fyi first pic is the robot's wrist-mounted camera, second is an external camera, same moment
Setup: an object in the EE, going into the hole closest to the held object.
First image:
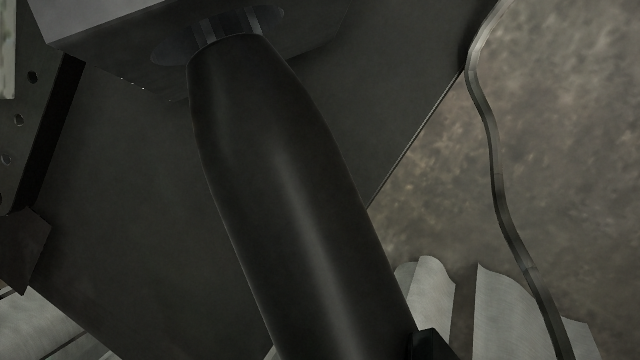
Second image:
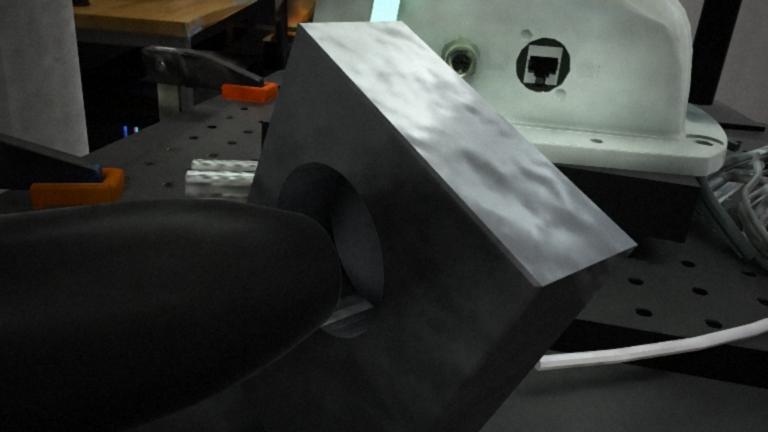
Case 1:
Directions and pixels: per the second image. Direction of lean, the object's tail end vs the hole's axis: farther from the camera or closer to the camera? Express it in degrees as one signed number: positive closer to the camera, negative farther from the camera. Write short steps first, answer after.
If it were straight, the object would be seen about 59° from end-on
It's seen about 52° from end-on
Its tail end leans 59 - 52 = 7° closer to the camera, so its leading end points farther from the camera
So: 7
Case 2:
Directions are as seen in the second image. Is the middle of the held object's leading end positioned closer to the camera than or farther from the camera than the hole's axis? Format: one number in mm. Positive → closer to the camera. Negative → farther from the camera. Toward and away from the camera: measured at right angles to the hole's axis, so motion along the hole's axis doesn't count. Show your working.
The second image: leading end at (307, 269), hole at (324, 251)
The first image: leading end at (225, 51), hole at (219, 37)
Let g be the gap along the axis, d the offset away from the second image's camera, and s the offset downward in the second image
s ≈ 2.8 mm
In the second image it looks 4.7 mm out along the axis: 0.84 g + 0.55 d - 0.01 s = 4.7
In the first image it looks 0.2 mm across the axis (right is positive): -0.53 d + 0.85 s = 0.2
Solving: g = 2.9 mm, d = 4.1 mm
So: -4.1
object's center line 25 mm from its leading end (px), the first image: (258, 130)
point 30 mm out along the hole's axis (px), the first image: (259, 137)
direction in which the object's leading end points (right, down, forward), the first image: [-0.39, -0.92, 0.04]
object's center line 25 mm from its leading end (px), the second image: (207, 292)
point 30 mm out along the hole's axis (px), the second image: (197, 287)
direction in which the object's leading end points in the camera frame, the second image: [0.69, -0.12, 0.71]
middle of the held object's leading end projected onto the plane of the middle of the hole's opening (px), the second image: (318, 266)
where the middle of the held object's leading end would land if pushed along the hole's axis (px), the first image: (221, 41)
